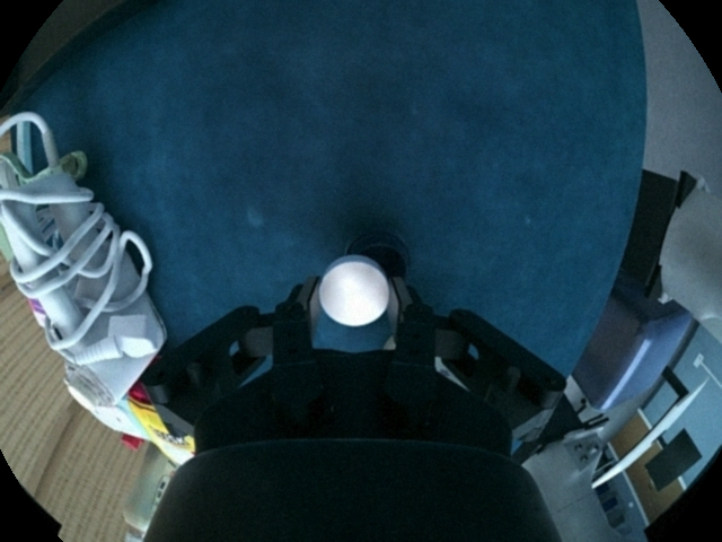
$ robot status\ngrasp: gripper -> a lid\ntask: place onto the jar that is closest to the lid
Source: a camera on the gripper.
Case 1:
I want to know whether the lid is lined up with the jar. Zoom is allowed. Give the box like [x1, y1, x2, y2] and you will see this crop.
[260, 160, 460, 360]
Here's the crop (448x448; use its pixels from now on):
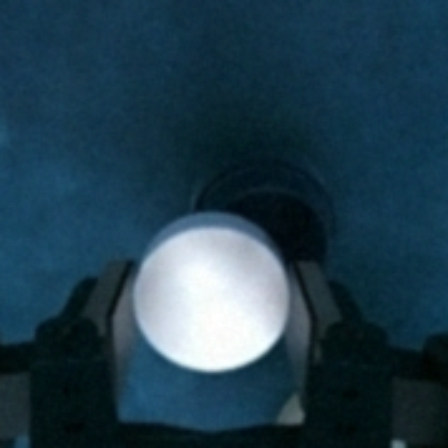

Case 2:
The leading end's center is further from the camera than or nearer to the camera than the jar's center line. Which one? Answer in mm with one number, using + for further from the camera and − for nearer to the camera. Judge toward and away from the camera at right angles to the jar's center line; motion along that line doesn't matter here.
7.5

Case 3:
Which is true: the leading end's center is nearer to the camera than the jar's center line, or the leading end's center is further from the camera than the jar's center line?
Further

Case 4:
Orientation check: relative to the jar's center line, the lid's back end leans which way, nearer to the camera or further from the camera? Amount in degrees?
Nearer, 8.3°

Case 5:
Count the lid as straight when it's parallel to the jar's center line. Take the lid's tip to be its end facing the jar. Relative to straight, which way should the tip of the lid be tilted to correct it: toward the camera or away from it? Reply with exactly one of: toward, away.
toward

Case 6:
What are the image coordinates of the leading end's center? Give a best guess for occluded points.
x=212, y=284

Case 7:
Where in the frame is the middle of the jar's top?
x=266, y=248

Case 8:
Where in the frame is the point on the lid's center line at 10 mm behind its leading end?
x=212, y=299

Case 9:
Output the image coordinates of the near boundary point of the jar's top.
x=262, y=184

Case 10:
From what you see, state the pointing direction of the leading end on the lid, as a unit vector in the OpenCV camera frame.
[-0.01, -0.33, 0.94]

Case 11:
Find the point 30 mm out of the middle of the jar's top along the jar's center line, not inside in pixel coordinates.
x=277, y=310

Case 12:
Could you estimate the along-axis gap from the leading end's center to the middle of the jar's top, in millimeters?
3.6 mm

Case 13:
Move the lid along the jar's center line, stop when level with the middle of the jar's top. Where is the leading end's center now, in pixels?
x=212, y=277
